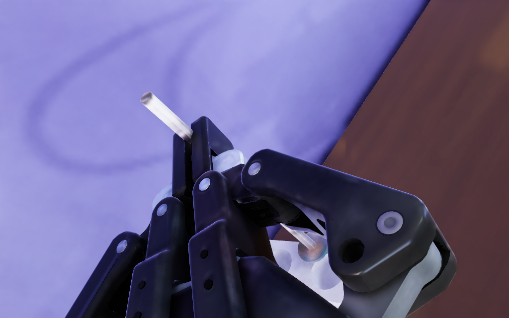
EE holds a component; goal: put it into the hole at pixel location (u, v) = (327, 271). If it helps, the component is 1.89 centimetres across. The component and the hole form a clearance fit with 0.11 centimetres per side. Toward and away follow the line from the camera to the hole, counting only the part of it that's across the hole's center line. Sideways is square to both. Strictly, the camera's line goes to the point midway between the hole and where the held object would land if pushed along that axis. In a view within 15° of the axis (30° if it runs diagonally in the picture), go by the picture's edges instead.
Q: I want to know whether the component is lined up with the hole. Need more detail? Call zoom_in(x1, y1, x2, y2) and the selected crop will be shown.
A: zoom_in(240, 208, 350, 318)
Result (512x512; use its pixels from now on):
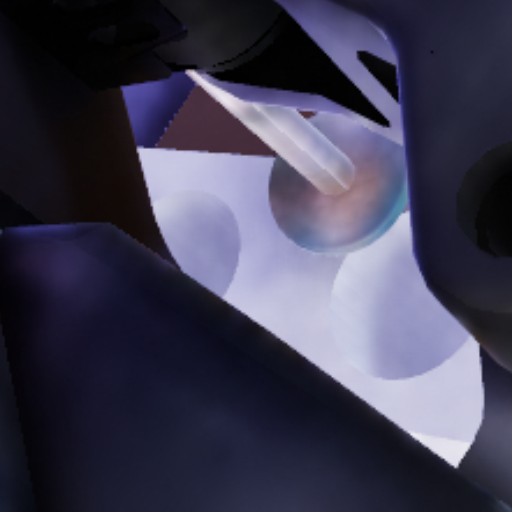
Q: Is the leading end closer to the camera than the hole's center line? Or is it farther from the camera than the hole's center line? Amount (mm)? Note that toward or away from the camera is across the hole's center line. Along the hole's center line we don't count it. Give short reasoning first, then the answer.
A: Leading end at (343, 182), hole at (407, 293)
Gap along the axis ≈ 7.1 mm
Pushed straight in, it lands at (373, 208)
Its miss has a component of 80.2 px farther from the camera
Scale that way ≈ 6.62 px/mm
Offset = 80.2 / 6.62 = 12.1 mm
So: 12.1 mm farther
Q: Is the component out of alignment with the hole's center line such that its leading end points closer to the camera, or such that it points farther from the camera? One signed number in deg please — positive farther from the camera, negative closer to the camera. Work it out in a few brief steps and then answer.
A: If it were straight, the component would be seen about 42° from end-on
It's seen about 35° from end-on
Its back end leans 42 - 35 = 7° closer to the camera, so its leading end points farther from the camera
So: 7
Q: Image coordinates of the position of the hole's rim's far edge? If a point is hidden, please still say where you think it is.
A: (354, 246)
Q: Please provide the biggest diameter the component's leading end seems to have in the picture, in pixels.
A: 156
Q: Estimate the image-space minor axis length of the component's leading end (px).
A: 130
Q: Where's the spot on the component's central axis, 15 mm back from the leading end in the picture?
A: (286, 131)
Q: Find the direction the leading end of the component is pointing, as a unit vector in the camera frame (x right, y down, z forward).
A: [0.54, 0.53, 0.66]
